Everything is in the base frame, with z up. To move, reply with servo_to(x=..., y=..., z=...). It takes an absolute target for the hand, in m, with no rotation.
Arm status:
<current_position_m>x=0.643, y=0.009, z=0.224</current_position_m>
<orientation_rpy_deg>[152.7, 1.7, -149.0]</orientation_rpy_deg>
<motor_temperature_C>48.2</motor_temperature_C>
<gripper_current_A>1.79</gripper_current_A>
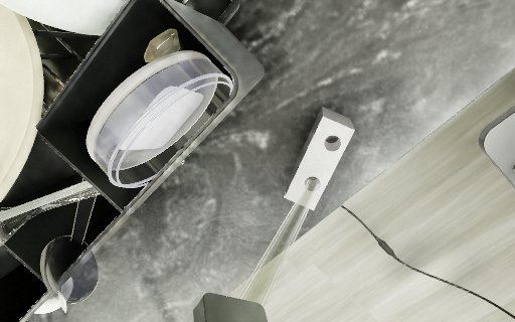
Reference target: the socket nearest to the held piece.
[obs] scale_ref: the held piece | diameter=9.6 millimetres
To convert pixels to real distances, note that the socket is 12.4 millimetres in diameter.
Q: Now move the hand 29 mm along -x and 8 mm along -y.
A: servo_to(x=0.614, y=0.001, z=0.224)
